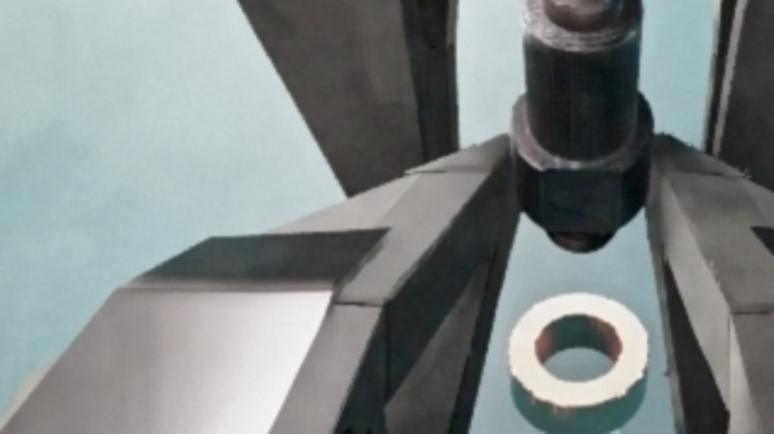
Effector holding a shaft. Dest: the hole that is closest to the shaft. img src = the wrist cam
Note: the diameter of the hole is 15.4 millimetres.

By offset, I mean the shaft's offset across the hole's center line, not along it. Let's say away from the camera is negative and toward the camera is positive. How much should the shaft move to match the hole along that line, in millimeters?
-1.6 mm

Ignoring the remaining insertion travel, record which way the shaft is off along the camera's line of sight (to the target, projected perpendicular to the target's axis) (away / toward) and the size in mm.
Toward, 1.6 mm

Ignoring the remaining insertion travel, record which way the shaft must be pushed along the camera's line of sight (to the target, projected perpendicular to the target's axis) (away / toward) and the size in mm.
Away, 1.6 mm

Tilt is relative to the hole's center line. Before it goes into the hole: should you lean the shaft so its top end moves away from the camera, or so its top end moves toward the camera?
away

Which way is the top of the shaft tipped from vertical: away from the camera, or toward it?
toward

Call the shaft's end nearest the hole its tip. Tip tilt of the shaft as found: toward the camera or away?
As found, the tip is tilted 11° away from the camera.
